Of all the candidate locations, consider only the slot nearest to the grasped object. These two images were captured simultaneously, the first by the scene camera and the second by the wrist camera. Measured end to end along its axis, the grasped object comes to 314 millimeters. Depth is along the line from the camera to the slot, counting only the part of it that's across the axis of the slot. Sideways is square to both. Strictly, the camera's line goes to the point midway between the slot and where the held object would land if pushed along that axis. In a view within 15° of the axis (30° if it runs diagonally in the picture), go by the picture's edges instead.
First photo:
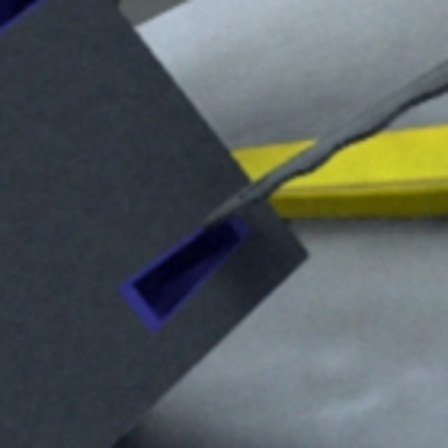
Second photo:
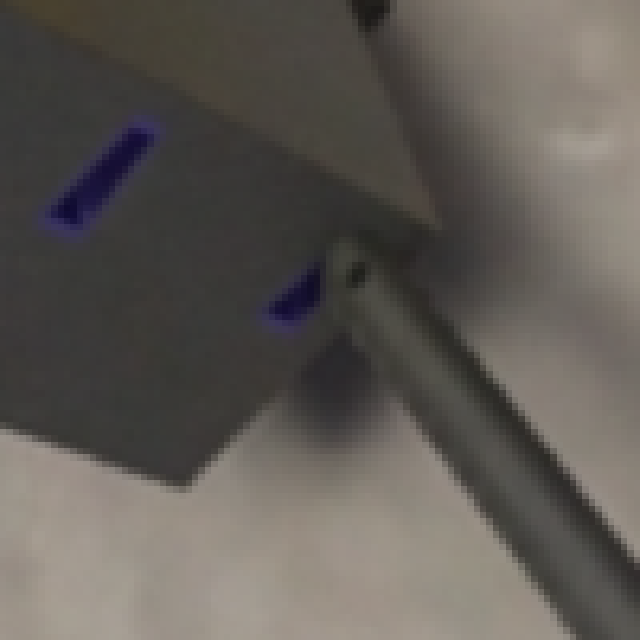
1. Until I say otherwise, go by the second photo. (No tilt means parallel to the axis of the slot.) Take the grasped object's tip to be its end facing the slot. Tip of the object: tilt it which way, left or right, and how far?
11° to the right

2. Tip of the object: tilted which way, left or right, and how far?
11° to the left

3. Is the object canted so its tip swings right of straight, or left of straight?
Left

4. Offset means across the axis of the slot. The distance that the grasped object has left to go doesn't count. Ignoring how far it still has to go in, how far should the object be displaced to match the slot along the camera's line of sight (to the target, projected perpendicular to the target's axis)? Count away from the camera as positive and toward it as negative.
+5 mm

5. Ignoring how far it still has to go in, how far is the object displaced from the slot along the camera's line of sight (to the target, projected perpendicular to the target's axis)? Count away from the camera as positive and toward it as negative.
-5 mm

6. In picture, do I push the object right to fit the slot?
No

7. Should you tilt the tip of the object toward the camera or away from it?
toward

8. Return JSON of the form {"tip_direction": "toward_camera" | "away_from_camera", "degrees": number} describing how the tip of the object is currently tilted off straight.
{"tip_direction": "away_from_camera", "degrees": 3}

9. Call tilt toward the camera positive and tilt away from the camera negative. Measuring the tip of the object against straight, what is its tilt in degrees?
-3°
